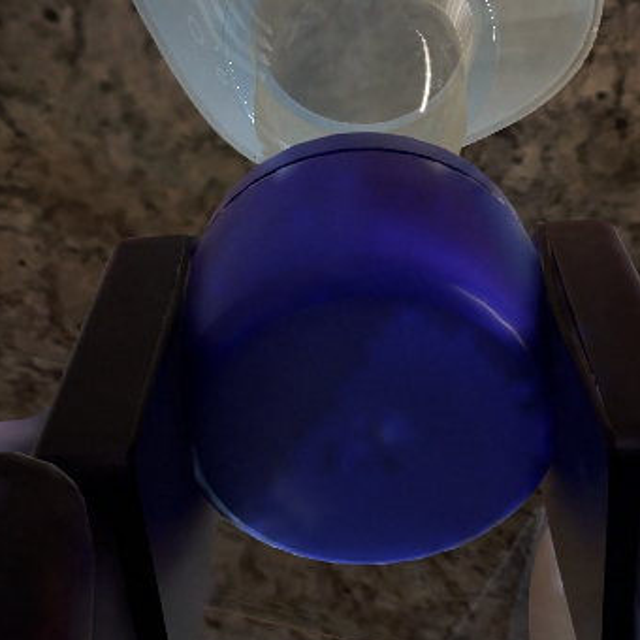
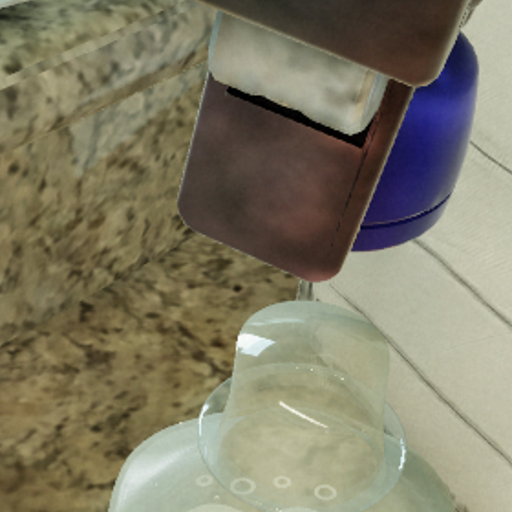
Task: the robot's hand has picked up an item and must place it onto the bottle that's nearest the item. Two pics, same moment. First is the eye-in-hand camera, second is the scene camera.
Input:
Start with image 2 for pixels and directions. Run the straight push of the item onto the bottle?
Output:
Yes. It's lined up and straight, so push it straight on.
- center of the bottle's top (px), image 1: (361, 122)
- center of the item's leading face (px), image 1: (365, 274)
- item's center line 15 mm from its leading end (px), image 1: (369, 382)
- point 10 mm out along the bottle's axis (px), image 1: (361, 168)
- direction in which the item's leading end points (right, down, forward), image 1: [-0.05, -0.60, 0.80]
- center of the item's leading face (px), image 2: (338, 188)
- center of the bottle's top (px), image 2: (312, 350)
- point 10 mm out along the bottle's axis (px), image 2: (319, 298)
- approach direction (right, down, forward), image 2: [0.00, 0.76, 0.65]
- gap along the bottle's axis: 29.7 mm
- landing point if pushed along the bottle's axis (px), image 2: (314, 352)
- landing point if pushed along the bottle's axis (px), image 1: (364, 118)
